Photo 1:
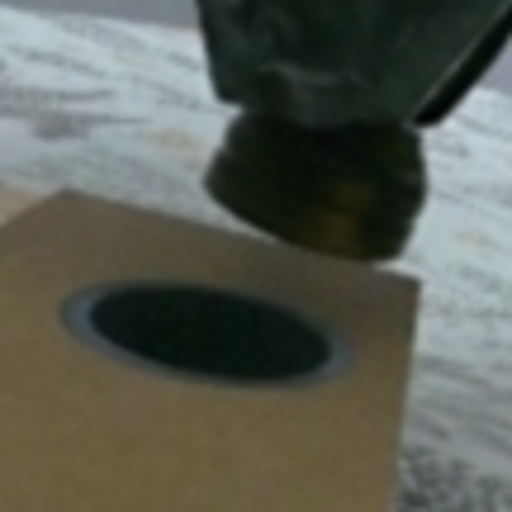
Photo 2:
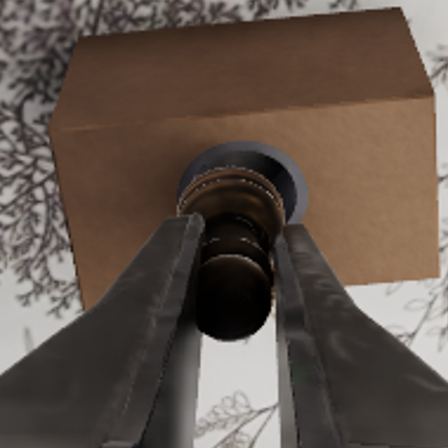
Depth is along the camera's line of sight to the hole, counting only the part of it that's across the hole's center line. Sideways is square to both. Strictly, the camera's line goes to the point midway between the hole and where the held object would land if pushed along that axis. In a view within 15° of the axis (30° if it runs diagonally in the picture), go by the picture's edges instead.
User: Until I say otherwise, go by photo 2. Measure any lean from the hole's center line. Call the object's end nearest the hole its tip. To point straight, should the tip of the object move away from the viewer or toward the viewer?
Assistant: toward
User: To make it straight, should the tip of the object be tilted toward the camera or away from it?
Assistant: The tip should be tilted 7.1° toward the camera.
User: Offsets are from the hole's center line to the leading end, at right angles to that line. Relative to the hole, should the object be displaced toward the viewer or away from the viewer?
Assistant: Away from the viewer
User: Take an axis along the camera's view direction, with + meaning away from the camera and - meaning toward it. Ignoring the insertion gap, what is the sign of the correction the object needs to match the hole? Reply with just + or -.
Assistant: +
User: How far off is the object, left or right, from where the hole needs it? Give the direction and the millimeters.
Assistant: 2.0 mm left
